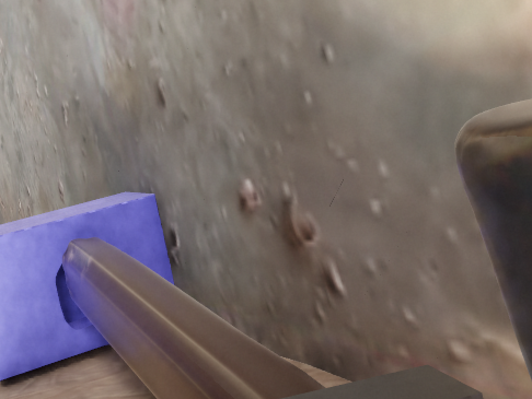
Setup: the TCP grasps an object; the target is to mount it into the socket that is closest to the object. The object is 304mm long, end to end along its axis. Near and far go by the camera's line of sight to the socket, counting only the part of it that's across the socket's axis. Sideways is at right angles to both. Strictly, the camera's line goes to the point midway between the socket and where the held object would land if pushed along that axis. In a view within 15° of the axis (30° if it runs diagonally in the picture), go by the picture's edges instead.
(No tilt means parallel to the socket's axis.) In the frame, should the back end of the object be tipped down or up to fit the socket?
up
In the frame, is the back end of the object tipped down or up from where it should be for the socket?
down
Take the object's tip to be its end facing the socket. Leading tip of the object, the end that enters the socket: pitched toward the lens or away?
Away
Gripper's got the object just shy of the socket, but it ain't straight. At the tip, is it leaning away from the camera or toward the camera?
Away
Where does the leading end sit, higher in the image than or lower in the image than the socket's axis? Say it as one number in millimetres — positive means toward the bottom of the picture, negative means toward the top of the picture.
-8.8
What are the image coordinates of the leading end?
(88, 269)
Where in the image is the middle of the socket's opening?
(83, 290)
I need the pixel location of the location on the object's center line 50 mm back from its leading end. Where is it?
(112, 291)
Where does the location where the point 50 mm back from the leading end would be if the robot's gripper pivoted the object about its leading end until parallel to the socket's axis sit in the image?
(134, 286)
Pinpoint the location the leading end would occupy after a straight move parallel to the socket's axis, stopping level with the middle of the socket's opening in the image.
(86, 269)
